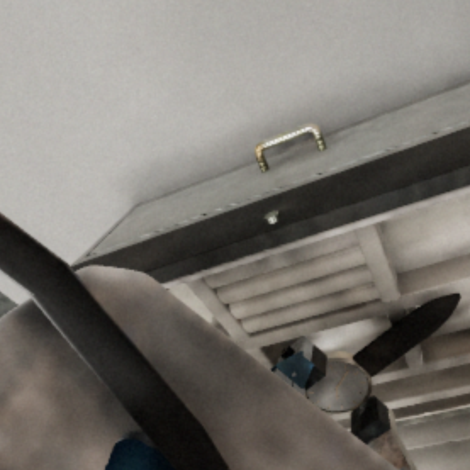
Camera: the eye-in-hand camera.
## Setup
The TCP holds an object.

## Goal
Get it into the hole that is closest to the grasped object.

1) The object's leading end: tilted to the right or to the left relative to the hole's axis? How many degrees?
0°
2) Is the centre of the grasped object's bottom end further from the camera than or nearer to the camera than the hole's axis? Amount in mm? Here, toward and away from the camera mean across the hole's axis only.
1 mm further
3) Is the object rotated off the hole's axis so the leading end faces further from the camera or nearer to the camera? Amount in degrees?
15° further
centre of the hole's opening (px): [336, 358]
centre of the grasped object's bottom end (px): [337, 377]
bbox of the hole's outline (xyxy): [258, 314, 409, 393]
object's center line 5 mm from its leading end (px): [336, 383]
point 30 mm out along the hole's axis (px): [335, 410]
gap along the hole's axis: 11 mm
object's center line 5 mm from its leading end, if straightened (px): [336, 385]
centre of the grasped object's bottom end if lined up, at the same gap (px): [336, 376]
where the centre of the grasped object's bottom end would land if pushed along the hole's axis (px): [337, 359]
